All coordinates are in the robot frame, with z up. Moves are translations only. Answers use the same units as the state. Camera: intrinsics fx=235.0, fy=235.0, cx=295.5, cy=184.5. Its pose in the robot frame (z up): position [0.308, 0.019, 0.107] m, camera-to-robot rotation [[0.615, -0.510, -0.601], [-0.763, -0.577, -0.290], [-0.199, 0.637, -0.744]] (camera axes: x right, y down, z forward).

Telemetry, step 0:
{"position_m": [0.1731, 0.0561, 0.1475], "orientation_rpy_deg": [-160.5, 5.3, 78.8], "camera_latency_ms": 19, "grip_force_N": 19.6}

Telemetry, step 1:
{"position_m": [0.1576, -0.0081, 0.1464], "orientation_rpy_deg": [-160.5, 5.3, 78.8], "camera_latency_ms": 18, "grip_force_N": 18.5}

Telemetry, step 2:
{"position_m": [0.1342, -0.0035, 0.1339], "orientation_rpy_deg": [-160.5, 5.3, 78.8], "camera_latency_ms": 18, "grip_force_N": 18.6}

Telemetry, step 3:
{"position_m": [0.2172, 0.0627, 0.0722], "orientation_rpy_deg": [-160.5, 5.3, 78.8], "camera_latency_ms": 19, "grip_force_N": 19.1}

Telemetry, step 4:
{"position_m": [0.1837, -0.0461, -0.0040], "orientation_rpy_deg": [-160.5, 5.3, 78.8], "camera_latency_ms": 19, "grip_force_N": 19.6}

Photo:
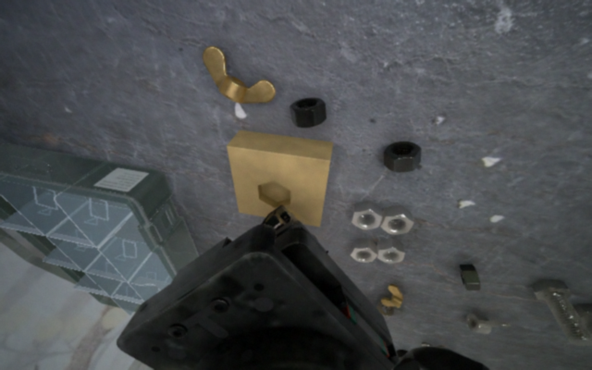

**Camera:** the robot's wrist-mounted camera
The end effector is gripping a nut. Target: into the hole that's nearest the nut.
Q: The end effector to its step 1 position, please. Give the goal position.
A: [0.1576, -0.0081, 0.1464]
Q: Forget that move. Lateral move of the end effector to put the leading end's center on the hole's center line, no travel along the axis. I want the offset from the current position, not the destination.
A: [-0.0019, 0.0182, 0.0000]
